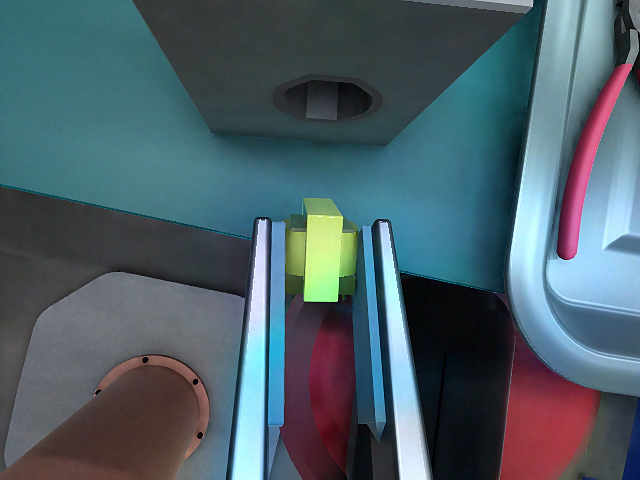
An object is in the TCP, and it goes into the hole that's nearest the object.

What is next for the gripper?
Tilt the object's back end 15 degrees to the near side, pivoting on its leading end. Shift the object 0.24 cm to the far side. Then guide it straight in.

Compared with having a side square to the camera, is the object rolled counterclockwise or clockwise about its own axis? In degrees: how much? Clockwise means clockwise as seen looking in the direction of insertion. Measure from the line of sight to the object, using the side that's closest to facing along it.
5 degrees clockwise

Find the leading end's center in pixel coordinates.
(320, 205)

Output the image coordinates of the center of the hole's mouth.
(326, 102)

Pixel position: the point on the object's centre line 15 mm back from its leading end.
(317, 263)

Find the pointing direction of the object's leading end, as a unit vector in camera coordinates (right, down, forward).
[0.05, -0.97, -0.24]

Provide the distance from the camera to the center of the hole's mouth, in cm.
11.9 cm

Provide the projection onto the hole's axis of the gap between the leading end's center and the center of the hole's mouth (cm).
2.65

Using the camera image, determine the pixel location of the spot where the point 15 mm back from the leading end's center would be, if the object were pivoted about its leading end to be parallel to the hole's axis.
(317, 266)

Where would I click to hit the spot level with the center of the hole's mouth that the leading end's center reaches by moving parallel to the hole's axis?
(326, 99)
